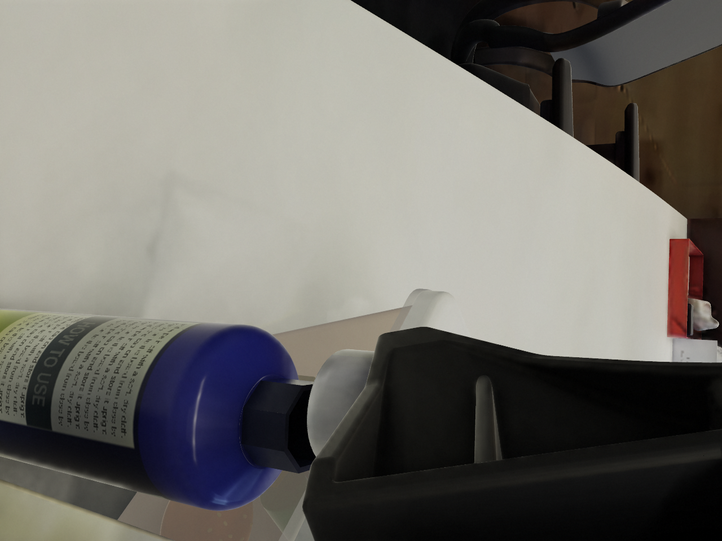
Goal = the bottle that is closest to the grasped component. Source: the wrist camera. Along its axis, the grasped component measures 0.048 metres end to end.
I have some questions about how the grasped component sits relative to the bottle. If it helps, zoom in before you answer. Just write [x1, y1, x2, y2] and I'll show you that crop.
[170, 261, 450, 541]
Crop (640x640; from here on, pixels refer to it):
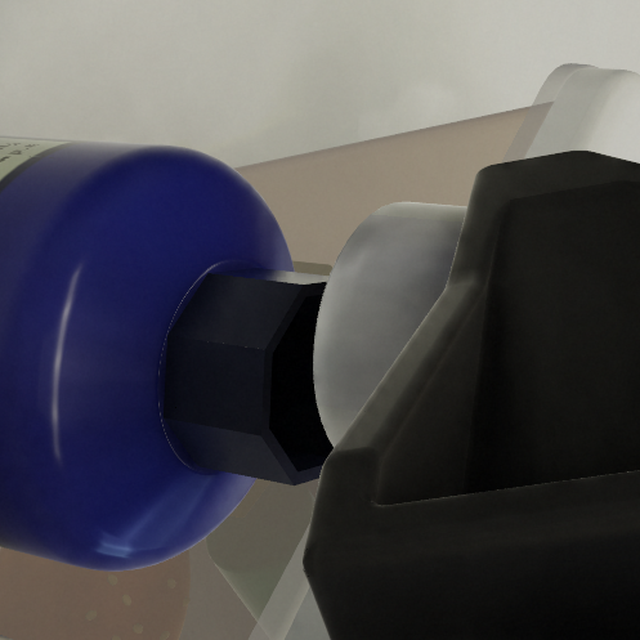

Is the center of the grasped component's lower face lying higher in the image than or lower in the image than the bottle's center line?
higher

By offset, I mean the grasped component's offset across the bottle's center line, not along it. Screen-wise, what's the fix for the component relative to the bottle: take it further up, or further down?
Take it further down on the screen.
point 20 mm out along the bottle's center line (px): (475, 404)

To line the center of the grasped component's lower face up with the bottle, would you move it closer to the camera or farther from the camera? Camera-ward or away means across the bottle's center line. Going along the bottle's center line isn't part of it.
farther

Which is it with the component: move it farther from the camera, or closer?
Move it farther from the camera, 3.5 mm.
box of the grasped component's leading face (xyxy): [311, 201, 456, 470]
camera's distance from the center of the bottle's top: 18.6 cm
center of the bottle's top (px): (322, 380)
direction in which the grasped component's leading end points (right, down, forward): [-0.85, -0.02, 0.52]
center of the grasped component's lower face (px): (389, 334)
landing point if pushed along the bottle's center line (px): (313, 324)

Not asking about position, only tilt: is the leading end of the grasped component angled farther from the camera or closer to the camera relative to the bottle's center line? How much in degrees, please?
0°
